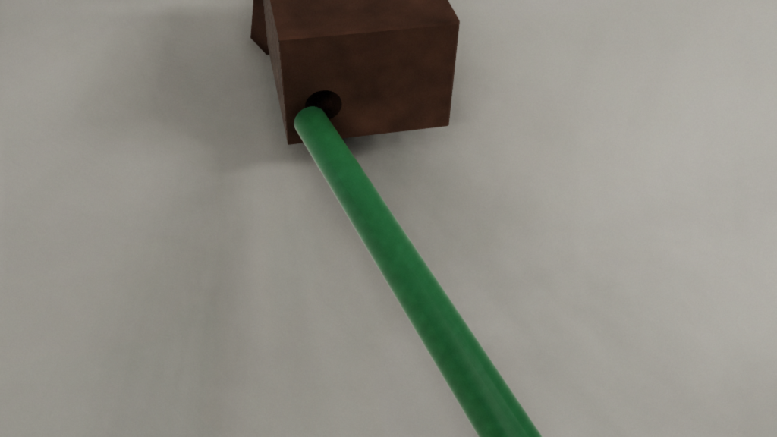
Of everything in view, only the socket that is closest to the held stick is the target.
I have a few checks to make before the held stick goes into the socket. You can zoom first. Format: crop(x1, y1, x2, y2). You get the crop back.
crop(230, 50, 390, 210)
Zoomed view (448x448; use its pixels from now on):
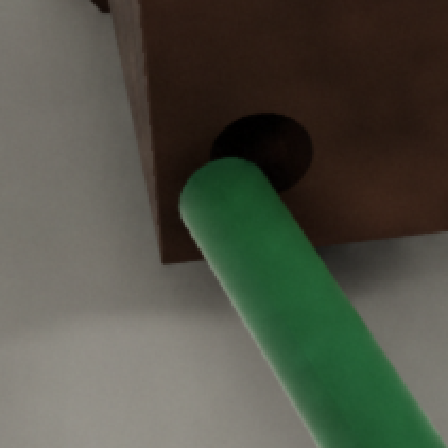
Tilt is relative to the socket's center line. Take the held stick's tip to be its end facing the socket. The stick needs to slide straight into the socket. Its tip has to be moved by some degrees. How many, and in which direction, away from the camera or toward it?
4 degrees, toward the camera.
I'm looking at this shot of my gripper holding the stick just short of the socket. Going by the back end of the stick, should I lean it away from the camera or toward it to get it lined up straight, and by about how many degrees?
Away from the camera, 4°
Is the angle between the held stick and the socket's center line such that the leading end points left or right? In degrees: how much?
11° left
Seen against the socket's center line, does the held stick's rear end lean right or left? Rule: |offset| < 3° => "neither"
right
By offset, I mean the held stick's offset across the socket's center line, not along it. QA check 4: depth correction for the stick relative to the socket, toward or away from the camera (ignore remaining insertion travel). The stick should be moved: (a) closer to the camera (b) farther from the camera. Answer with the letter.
a
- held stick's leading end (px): (224, 199)
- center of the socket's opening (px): (261, 155)
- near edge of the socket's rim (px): (251, 113)
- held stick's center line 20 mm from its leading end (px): (306, 326)
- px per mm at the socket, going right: 12.0
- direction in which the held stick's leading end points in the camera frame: [-0.39, -0.58, 0.71]
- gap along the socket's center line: 2 mm
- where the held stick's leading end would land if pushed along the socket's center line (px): (221, 186)
